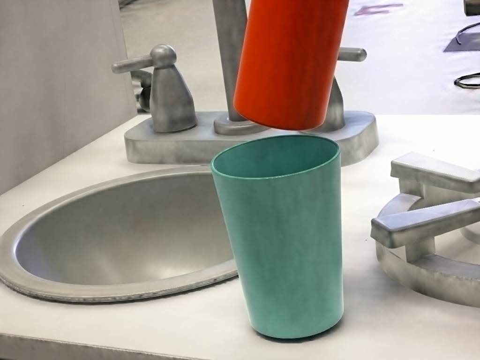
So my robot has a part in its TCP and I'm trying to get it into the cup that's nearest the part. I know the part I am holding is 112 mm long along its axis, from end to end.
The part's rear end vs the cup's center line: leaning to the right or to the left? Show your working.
Lower end at (278, 112)
30 mm back along its center line: (293, 36)
If it were straight, that would be at (268, 34)
The difference has a component of 24.2 px to the right
At about 2.75 px/mm, that's 24.2 / 2.75 = 8.8 mm
Its rear end leans asin(8.8 / 30) = 17° that way, so its lower end points to the left
=> right

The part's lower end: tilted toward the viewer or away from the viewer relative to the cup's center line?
away

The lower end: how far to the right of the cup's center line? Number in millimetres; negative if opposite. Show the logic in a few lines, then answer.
Lower end at (278, 112), cup at (274, 155)
Gap along the axis ≈ 13.3 mm
Pushed straight in, it lands at (283, 146)
Its miss has a component of 9.2 px to the right
Scale that way ≈ 2.67 px/mm
Offset = 9.2 / 2.67 = 3.4 mm
=> 3.4

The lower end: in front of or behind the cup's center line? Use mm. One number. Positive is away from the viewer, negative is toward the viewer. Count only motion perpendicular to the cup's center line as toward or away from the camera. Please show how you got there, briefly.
Lower end at (278, 112), cup at (274, 155)
Gap along the axis ≈ 13.3 mm
Pushed straight in, it lands at (283, 146)
Its miss has a component of 8.1 px away from the viewer
Scale that way ≈ 0.83 px/mm
Offset = 8.1 / 0.83 = 9.8 mm
=> 9.8
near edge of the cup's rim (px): (277, 176)
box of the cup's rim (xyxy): [213, 135, 337, 177]
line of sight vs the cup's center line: 72°
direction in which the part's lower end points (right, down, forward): [-0.16, 0.89, 0.43]
